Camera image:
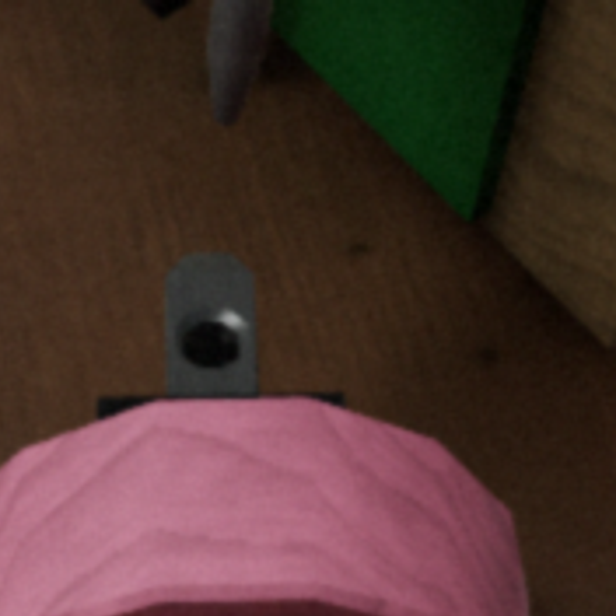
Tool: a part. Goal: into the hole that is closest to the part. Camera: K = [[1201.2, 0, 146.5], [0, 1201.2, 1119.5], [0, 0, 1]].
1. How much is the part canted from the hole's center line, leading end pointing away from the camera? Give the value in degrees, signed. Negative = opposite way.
-10
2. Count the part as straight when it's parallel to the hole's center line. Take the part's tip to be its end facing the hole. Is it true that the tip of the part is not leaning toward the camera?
No
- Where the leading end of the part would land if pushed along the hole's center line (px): [215, 337]
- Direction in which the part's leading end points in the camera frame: [-0.11, 0.40, 0.91]
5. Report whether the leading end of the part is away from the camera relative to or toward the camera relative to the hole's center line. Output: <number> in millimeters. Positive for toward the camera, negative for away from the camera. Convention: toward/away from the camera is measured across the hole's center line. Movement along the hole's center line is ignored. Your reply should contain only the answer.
-0.1
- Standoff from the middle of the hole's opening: 25.4 mm
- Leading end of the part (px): [225, 121]
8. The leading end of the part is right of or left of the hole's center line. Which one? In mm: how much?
Right, 0.5 mm
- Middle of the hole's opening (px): [211, 338]
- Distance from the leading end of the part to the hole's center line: 0.5 mm
